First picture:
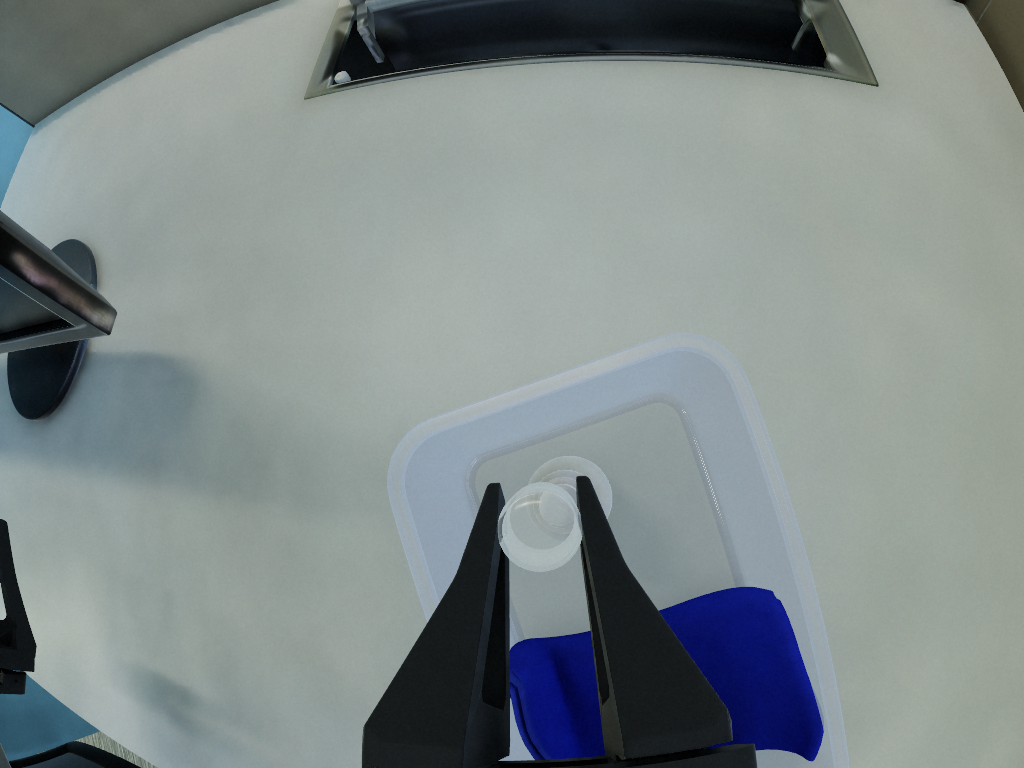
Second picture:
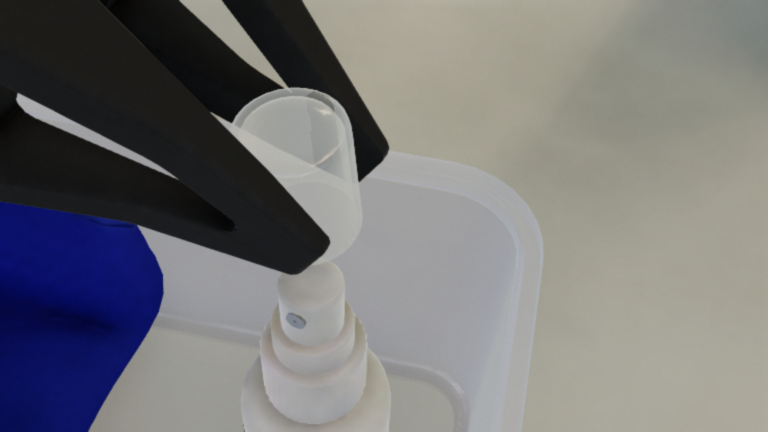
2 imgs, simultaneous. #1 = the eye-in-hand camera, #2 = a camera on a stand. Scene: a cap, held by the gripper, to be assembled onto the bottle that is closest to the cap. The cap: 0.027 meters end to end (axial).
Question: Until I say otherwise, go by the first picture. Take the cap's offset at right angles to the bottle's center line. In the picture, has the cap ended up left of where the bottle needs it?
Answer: Yes

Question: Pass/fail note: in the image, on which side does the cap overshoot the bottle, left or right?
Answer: Left

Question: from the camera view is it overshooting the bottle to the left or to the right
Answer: to the left

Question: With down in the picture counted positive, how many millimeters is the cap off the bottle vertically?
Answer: 3.1 mm

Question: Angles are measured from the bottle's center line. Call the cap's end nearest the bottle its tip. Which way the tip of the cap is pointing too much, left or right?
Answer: It points too much to the left.

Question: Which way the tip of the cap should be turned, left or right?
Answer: It should be turned to the right.

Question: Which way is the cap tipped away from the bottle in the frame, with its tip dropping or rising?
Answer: rising

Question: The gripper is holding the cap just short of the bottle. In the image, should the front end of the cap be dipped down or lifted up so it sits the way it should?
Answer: down

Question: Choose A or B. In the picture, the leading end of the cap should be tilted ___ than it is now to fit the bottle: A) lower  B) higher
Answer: A
